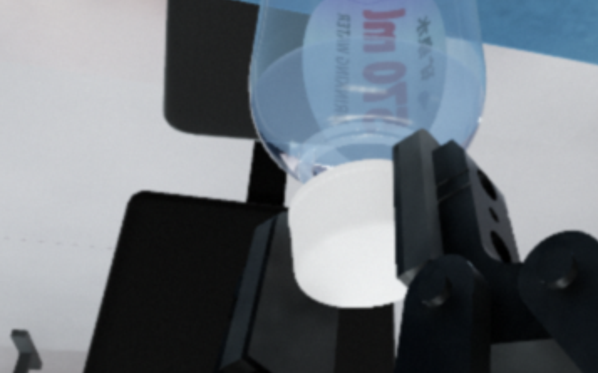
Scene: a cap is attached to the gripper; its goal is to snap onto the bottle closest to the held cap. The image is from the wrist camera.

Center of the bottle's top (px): [366, 173]
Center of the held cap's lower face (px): [363, 208]
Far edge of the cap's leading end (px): [364, 249]
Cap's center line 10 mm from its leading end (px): [369, 248]
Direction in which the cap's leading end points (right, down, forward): [-0.16, -0.65, 0.75]
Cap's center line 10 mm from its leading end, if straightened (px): [362, 252]
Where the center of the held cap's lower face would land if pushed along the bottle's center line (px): [363, 169]
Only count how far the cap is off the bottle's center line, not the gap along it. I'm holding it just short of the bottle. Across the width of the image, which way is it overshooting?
To the left.
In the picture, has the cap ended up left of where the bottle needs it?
Yes
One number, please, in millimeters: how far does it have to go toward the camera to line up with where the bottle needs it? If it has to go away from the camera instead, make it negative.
-1.7 mm
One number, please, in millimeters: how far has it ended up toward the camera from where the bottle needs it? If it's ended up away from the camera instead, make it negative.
+1.7 mm
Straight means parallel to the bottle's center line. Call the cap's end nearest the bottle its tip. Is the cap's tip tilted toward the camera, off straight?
No.
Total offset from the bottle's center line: 1.9 mm
